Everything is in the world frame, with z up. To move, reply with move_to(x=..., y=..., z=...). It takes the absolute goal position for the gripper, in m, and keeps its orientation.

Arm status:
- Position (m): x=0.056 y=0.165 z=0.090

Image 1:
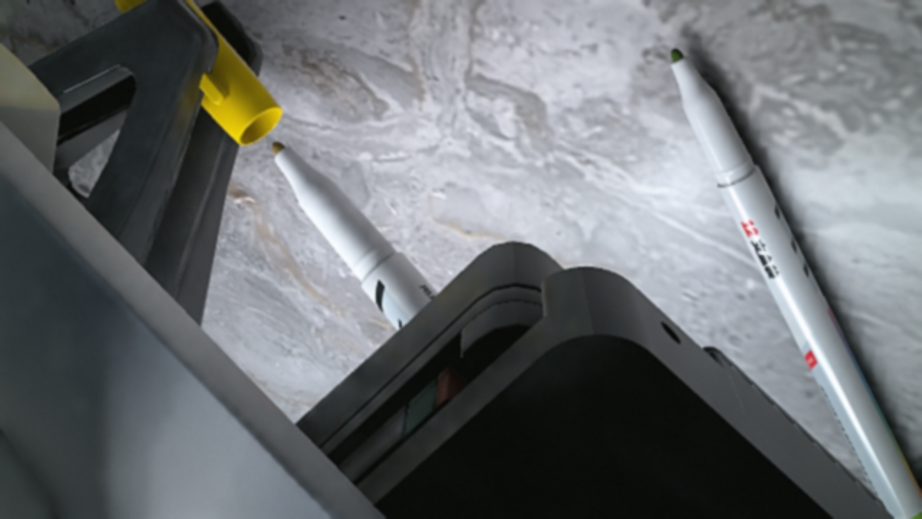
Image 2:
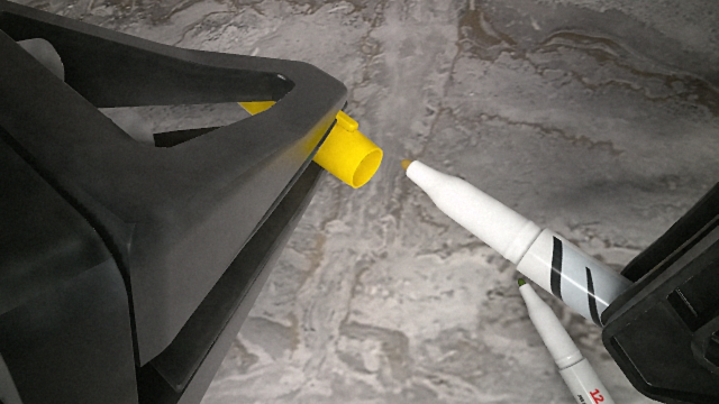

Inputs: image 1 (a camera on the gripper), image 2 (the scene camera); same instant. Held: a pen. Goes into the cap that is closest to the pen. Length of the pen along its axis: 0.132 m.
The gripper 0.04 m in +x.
move_to(x=0.096, y=0.165, z=0.090)
